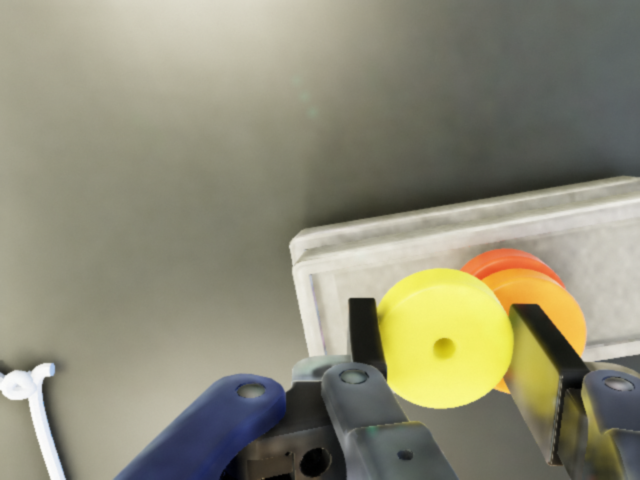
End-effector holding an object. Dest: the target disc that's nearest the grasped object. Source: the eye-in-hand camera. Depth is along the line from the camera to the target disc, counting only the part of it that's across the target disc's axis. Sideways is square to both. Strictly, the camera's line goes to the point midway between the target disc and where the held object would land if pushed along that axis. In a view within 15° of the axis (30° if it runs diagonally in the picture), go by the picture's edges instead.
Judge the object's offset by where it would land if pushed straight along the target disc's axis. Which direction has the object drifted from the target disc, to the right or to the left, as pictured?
It has drifted to the left.
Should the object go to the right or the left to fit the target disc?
It should go to the right.
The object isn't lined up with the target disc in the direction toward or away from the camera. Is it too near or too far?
Too near
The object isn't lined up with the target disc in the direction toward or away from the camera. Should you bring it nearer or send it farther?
Farther
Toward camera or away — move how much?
18 mm away from the camera.
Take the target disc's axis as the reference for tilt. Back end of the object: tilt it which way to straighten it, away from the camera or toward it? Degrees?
Toward the camera, 6°
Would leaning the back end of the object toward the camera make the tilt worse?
No
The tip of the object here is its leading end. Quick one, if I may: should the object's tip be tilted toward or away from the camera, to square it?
Away
